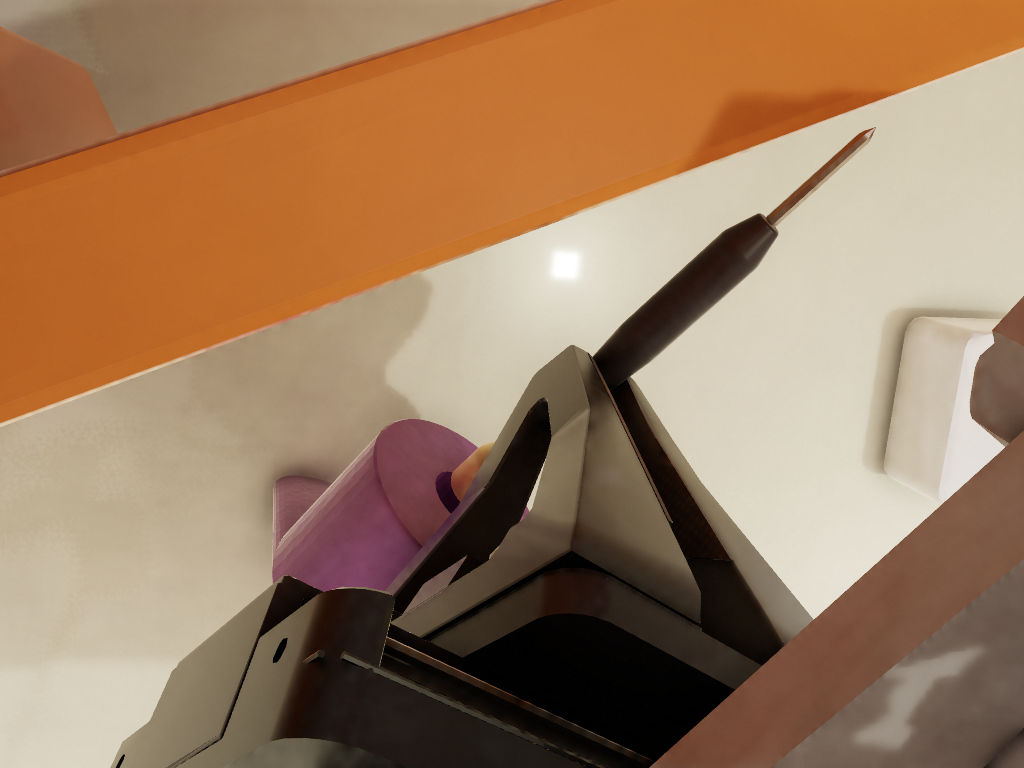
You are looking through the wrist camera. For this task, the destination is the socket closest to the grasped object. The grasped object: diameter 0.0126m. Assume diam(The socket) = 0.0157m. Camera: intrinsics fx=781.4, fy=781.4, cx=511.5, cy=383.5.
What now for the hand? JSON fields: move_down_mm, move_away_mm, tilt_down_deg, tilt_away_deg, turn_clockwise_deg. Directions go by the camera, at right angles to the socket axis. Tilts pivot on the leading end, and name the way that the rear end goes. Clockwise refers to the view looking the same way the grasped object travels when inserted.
{"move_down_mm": -0.1, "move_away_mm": -3.2, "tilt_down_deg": -1, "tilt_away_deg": 6, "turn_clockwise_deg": 0}
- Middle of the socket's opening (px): (462, 498)
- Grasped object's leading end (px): (469, 493)
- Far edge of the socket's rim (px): (475, 487)
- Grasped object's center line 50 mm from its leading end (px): (617, 360)
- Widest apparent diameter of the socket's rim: 68 px
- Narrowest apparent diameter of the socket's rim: 36 px
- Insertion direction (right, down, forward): [-0.65, 0.65, 0.39]
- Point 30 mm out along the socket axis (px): (549, 416)
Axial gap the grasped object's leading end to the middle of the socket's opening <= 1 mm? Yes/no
Yes
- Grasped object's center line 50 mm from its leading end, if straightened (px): (619, 350)
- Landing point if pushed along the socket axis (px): (468, 494)
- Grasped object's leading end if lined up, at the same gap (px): (464, 497)
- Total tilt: 6.5 degrees
